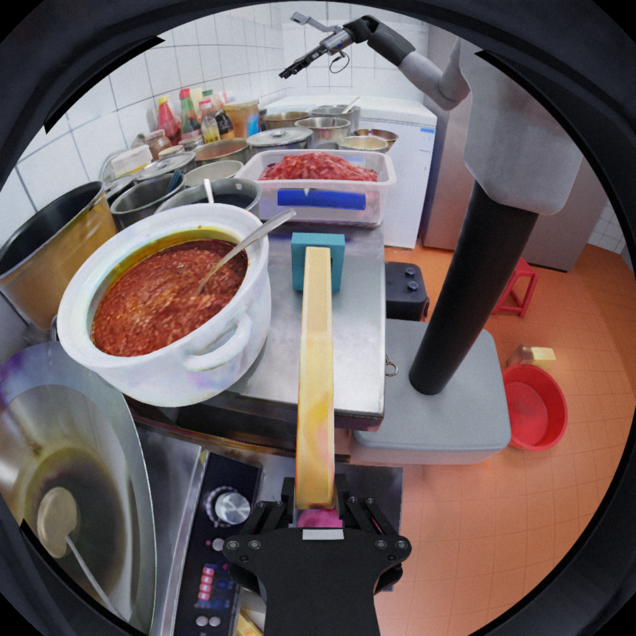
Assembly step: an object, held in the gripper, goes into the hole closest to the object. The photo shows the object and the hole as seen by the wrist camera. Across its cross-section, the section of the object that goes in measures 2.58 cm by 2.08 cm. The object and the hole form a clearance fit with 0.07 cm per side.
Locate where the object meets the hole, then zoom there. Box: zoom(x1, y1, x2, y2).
zoom(260, 220, 390, 350)
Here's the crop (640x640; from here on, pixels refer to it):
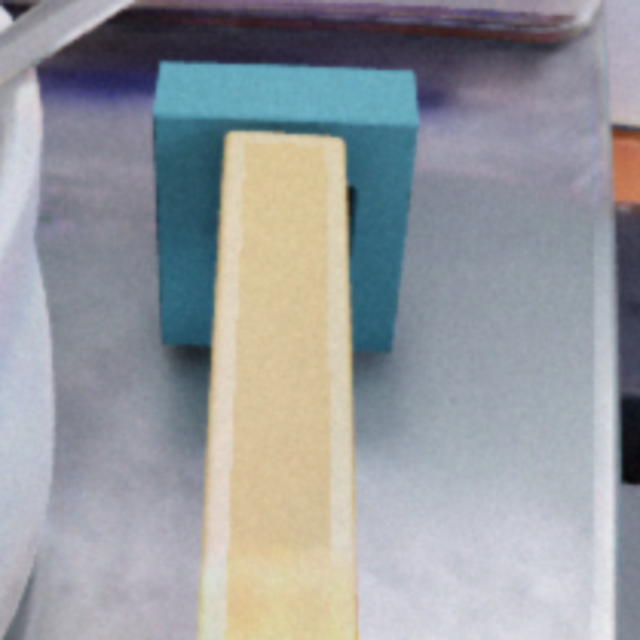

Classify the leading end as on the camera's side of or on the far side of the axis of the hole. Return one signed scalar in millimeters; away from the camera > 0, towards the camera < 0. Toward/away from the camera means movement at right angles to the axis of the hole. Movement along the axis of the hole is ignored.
-17.4

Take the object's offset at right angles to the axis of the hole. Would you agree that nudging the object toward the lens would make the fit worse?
Yes

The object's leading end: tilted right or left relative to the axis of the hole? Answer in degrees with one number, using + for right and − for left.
-1

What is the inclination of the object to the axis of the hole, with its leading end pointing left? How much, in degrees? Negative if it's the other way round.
1

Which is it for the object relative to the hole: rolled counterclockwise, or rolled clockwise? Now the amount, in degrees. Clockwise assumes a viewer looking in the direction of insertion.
2° clockwise

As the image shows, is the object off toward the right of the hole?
No

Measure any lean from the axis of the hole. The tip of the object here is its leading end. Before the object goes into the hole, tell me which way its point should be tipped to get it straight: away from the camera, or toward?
Away

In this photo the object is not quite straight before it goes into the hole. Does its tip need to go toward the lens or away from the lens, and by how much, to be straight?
Away from the lens, 5°

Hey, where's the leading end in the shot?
(282, 165)

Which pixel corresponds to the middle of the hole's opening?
(295, 222)

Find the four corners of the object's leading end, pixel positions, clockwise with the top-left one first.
(225, 127), (344, 134), (335, 203), (222, 196)

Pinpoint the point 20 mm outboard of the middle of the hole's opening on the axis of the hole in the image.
(293, 280)

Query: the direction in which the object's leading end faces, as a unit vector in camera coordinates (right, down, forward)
[0.01, -0.82, 0.58]

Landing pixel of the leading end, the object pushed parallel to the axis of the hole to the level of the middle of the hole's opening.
(282, 160)

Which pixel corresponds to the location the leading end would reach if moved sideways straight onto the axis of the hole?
(295, 227)
